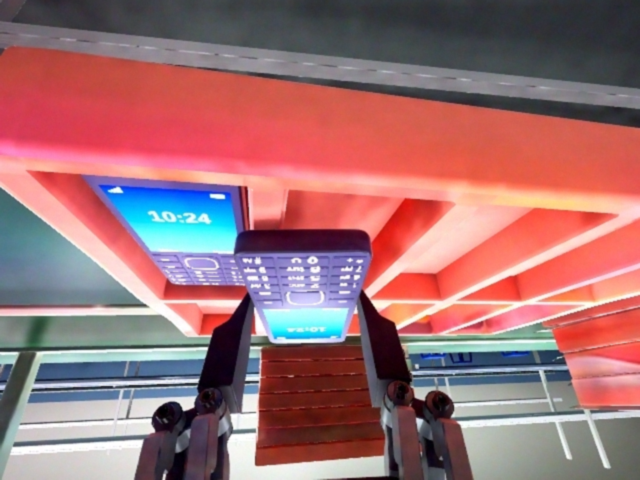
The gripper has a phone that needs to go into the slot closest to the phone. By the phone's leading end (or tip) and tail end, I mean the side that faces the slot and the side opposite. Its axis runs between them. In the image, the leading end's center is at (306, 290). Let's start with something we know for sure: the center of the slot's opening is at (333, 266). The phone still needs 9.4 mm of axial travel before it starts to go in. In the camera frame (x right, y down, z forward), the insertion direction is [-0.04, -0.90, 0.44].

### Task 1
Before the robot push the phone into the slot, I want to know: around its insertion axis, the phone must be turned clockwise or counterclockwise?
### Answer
Clockwise
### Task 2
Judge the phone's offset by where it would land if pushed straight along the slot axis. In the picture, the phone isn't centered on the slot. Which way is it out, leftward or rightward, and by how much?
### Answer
Leftward, 16.1 mm
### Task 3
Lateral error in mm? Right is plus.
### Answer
-16.1 mm
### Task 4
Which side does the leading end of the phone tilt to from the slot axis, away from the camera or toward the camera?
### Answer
away
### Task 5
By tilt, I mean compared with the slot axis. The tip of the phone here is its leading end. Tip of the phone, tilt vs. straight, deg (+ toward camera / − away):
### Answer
-7°
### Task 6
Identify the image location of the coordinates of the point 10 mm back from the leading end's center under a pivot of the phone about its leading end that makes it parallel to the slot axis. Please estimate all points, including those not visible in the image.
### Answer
(306, 307)
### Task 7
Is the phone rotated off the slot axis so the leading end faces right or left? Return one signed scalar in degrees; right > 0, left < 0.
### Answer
1
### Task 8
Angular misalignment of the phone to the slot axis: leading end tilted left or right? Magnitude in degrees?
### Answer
right, 1°
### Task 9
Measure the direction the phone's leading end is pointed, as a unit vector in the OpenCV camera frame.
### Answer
[-0.02, -0.84, 0.54]
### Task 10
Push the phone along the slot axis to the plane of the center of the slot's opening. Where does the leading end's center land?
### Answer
(305, 275)
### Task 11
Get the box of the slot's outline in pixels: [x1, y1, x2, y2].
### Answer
[270, 189, 457, 299]
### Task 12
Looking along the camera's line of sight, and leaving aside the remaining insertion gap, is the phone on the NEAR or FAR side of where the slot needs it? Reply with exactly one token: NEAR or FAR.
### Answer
FAR
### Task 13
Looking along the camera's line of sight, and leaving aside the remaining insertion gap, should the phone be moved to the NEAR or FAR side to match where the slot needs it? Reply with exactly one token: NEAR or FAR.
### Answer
NEAR
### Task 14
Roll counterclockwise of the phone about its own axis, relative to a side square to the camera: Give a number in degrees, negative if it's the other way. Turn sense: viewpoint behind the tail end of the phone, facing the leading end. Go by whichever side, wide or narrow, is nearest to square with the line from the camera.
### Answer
1
